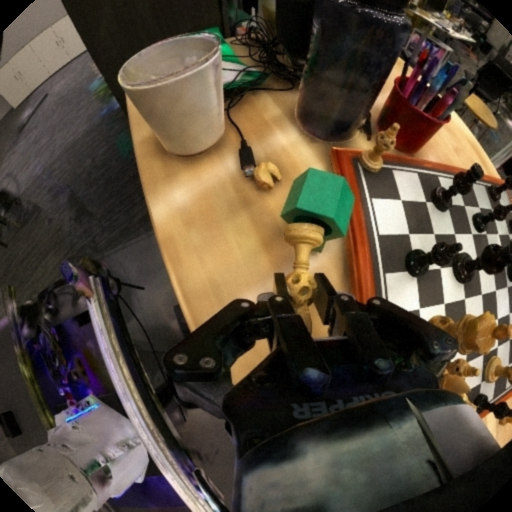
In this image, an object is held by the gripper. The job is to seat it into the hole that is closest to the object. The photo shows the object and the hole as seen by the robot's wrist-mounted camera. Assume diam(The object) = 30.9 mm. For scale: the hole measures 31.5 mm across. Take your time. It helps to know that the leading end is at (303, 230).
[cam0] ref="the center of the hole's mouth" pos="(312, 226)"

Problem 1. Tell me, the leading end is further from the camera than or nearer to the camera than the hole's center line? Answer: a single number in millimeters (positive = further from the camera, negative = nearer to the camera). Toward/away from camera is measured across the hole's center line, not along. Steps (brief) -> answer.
Leading end at (303, 230), hole at (312, 226)
Gap along the axis ≈ 5.1 mm
Pushed straight in, it lands at (305, 224)
Its miss has a component of 0.2 px further from the camera
Scale that way ≈ 0.52 px/mm
Offset = 0.2 / 0.52 = 0.4 mm
So: 0.4
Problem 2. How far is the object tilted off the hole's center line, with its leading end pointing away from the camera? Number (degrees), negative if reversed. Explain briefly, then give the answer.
If it were straight, the object would be seen about 68° from end-on
It's seen about 71° from end-on
Its tail end leans 71 - 68 = 3° further from the camera, so its leading end points nearer to the camera
So: -3
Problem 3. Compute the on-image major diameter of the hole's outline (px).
41 px
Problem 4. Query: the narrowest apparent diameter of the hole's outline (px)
16 px
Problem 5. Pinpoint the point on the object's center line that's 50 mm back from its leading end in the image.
(299, 297)
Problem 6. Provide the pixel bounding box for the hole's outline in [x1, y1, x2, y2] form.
[293, 215, 332, 235]
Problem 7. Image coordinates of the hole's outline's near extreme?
(315, 217)
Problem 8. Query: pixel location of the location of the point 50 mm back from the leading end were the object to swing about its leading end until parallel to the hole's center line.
(281, 293)
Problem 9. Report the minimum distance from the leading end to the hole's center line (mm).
5.3 mm
